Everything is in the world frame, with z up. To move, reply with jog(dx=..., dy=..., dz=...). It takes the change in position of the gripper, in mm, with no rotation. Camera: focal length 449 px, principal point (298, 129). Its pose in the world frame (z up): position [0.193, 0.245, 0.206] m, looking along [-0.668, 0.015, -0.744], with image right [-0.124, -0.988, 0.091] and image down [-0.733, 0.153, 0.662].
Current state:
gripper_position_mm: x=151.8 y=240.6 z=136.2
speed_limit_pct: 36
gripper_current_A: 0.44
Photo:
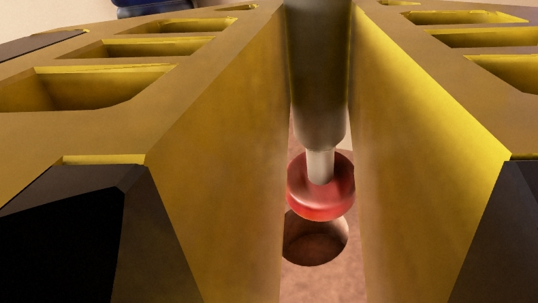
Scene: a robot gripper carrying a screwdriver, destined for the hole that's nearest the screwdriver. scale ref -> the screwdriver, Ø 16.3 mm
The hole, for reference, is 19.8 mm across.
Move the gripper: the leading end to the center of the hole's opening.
jog(dx=-19.7, dy=4.0, dz=-3.4)
